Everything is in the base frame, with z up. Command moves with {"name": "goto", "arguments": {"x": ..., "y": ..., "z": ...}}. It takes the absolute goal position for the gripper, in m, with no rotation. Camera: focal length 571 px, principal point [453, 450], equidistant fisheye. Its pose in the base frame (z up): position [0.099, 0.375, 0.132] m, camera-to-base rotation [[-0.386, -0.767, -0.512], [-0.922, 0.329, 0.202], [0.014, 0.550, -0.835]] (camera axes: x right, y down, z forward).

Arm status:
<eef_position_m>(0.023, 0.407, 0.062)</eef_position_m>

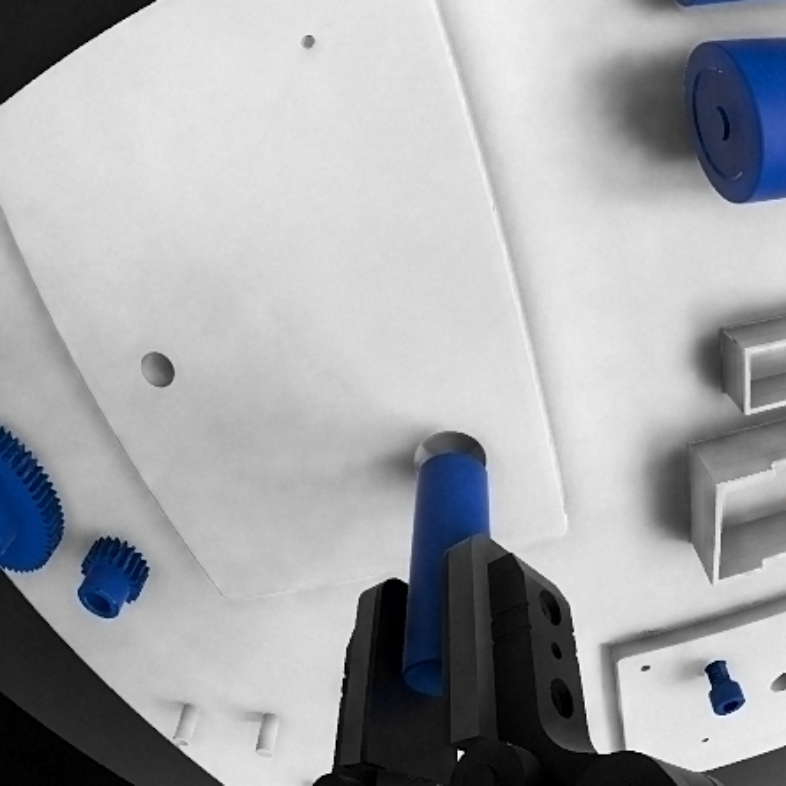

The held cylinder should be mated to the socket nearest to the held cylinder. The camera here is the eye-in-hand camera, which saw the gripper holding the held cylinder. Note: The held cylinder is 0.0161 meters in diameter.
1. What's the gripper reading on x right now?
0.023 m

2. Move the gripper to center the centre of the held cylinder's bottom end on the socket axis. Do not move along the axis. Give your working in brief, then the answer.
Now at (0.023, 0.407, 0.062)
Move by (0.000, 0.001, 0.000)
x: 0.023 + 0.000 = 0.023
y: 0.407 + 0.001 = 0.408
z: 0.062 + 0.000 = 0.062
Final answer: {"name": "goto", "arguments": {"x": 0.023, "y": 0.408, "z": 0.062}}

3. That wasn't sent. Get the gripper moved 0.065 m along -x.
{"name": "goto", "arguments": {"x": -0.042, "y": 0.407, "z": 0.062}}
